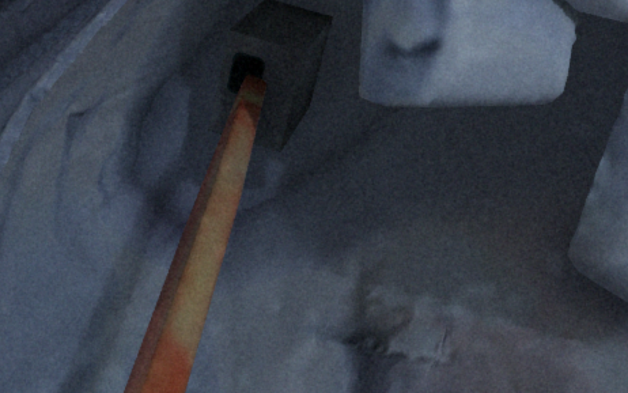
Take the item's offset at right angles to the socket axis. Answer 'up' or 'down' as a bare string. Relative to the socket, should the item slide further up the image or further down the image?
up
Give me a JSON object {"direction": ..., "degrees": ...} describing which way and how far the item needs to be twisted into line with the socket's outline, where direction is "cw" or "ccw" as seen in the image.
{"direction": "ccw", "degrees": 17}
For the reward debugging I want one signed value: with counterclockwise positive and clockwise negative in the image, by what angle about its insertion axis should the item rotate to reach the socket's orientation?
17°
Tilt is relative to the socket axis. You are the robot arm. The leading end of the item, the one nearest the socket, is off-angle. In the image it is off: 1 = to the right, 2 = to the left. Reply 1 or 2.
2
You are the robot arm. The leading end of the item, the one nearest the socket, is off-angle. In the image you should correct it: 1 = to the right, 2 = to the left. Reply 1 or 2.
1
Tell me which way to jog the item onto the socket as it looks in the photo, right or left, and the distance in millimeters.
Left, 3.5 millimeters
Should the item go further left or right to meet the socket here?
left
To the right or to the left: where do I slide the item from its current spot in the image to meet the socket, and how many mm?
To the left, 3.5 mm
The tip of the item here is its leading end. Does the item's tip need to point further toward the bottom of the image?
Yes
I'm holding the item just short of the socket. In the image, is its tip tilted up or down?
Up
